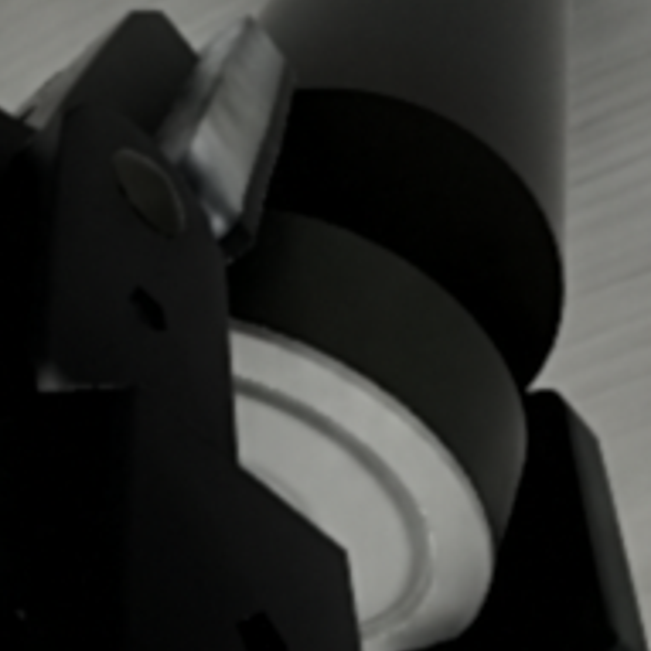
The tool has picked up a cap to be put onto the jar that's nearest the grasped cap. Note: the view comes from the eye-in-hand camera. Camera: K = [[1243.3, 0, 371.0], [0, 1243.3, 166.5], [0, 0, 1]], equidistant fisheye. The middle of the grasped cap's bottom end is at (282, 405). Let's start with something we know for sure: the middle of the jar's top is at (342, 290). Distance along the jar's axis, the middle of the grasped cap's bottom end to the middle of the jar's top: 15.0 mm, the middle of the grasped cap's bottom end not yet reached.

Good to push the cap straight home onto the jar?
No. Swing the cap's back end 5° to the right and 8° toward the viewer, pivoting on its leading end. Shift the cap 1.8 mm to the right and 2.4 mm toward the viewer. Then push it straight on.
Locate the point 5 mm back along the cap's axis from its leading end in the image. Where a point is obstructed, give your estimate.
(262, 447)
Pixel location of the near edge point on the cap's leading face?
(336, 225)
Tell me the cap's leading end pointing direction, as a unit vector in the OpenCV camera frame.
[0.27, -0.55, 0.79]
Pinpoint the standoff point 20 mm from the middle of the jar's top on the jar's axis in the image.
(297, 429)
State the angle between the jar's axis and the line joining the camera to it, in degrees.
35
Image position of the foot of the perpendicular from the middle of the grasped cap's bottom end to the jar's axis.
(310, 390)
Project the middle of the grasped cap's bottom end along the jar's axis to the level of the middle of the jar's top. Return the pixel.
(316, 305)
